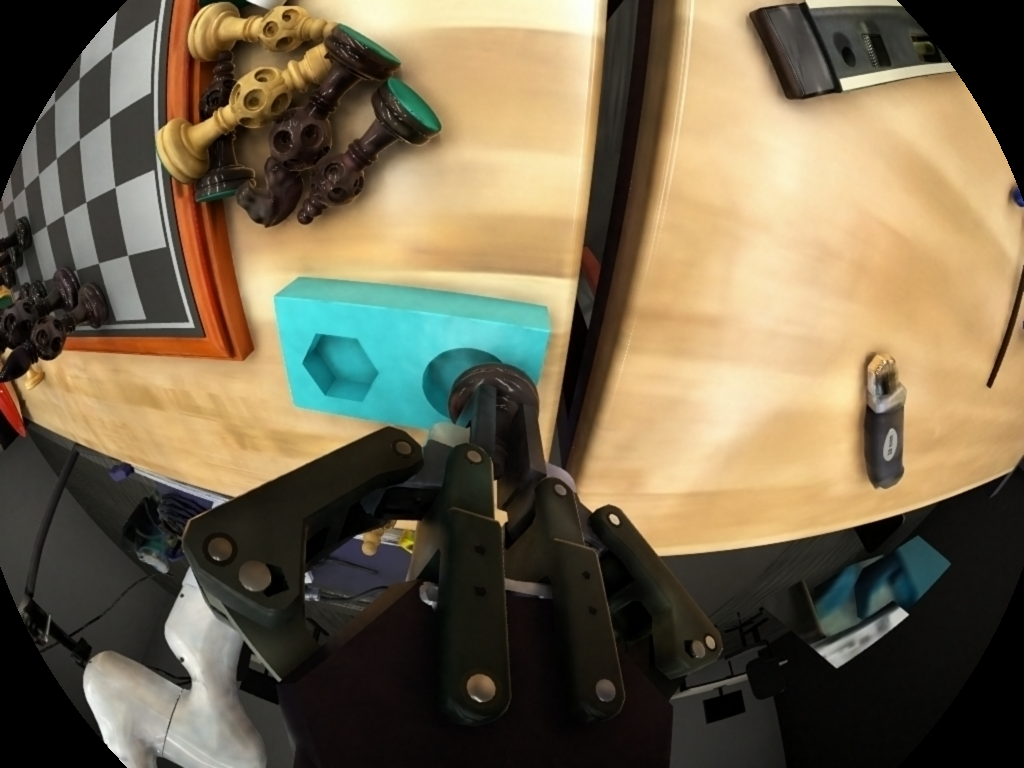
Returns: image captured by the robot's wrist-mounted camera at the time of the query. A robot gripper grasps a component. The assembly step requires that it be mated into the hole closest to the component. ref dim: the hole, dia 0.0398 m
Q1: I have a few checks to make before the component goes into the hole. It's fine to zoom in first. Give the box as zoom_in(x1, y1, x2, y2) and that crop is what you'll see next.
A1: zoom_in(410, 290, 690, 570)
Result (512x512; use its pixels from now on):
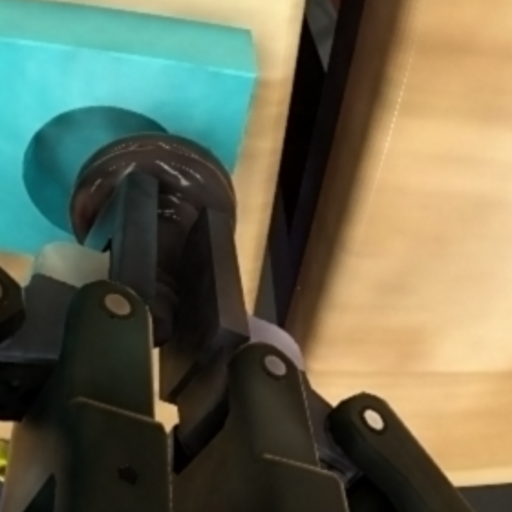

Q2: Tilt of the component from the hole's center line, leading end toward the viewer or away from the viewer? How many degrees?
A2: Toward, 3.3 degrees

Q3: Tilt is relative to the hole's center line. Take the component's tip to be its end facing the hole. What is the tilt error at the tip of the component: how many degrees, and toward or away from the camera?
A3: 3.3° toward the camera

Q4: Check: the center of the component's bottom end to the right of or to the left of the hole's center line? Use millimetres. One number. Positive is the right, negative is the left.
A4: 11.8

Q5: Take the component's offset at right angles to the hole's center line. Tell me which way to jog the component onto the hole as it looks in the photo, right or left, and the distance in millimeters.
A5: Left, 11.8 millimeters

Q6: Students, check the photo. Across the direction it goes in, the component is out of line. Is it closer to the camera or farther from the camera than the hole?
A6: Closer

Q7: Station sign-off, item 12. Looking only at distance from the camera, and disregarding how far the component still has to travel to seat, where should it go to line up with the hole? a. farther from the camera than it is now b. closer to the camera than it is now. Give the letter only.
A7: a

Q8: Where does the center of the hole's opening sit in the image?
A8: (105, 179)

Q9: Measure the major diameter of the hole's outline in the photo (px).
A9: 168 px

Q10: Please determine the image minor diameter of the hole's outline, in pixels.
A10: 135 px

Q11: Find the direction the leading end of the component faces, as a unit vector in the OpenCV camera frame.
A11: [0.03, -0.63, 0.78]

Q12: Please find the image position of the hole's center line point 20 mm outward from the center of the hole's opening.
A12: (94, 235)

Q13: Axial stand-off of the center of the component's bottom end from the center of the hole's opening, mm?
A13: 6.8 mm

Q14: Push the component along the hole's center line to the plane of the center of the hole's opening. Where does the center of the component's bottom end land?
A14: (156, 177)
